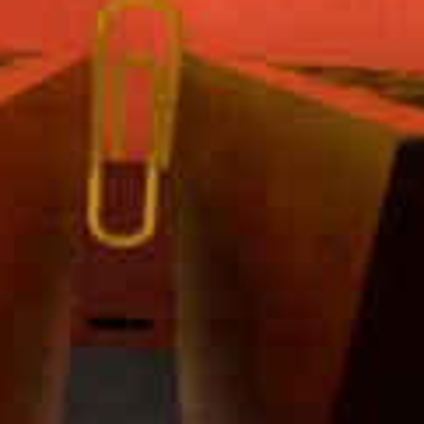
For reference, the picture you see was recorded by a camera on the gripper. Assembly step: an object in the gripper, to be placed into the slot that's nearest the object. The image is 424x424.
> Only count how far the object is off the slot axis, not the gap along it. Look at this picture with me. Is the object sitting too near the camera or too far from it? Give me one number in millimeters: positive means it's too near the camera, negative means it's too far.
+4.5 mm

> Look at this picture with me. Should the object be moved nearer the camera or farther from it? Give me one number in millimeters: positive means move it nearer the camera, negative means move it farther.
-4.5 mm

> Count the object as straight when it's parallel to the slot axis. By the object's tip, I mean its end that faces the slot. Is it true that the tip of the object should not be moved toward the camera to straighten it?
No

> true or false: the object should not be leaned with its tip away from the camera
true

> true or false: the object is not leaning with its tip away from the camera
false
